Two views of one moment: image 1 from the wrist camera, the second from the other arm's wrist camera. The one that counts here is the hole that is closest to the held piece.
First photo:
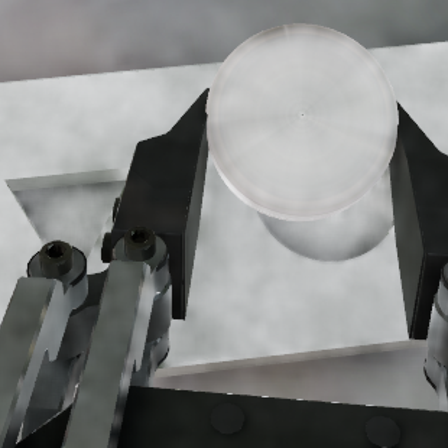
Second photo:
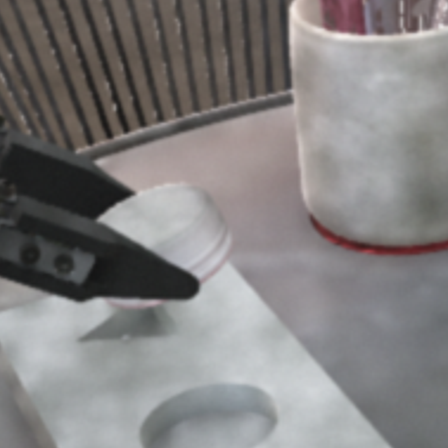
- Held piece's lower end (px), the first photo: (298, 126)
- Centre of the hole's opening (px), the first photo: (326, 184)
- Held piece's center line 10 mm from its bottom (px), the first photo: (300, 120)
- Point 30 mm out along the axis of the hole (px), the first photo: (339, 149)
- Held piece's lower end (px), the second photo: (168, 266)
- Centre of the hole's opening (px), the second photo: (209, 422)
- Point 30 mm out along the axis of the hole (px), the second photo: (196, 344)
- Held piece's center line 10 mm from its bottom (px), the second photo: (155, 241)
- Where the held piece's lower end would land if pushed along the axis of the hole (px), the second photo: (192, 404)
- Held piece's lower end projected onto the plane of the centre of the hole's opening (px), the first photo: (283, 192)
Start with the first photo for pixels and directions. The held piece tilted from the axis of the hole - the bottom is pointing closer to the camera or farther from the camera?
Farther
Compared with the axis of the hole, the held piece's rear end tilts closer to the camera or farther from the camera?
Closer
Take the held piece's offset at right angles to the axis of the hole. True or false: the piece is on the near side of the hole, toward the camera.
True
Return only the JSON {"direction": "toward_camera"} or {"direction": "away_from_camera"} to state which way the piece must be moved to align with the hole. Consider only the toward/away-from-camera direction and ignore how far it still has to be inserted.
{"direction": "away_from_camera"}
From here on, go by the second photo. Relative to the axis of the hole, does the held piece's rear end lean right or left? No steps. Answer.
Left
